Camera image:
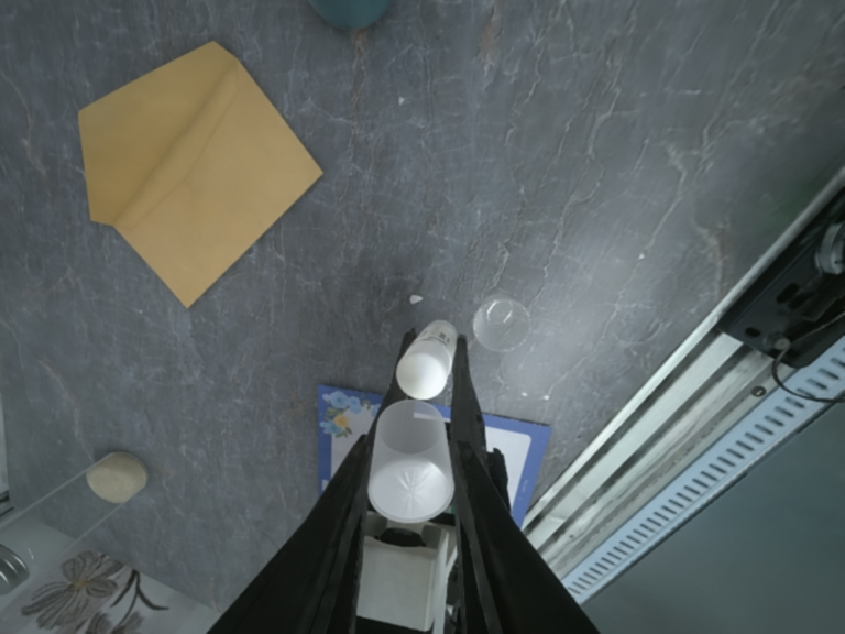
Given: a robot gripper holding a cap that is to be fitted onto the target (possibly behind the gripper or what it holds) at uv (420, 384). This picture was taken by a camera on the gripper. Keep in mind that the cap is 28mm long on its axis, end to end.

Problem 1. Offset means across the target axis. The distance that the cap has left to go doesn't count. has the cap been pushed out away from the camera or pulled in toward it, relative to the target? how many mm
pushed out away from the camera, 5 mm
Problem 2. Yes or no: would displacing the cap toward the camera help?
Yes
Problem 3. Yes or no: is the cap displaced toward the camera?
No
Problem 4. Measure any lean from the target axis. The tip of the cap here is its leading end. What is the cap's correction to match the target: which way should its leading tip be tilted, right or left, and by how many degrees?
Right, 11 degrees
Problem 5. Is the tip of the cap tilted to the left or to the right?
The tip is tilted to the left.
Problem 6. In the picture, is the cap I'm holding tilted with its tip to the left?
Yes
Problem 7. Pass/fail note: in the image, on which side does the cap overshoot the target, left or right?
Right
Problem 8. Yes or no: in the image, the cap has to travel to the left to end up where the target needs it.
Yes
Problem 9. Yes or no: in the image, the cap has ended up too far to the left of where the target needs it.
No
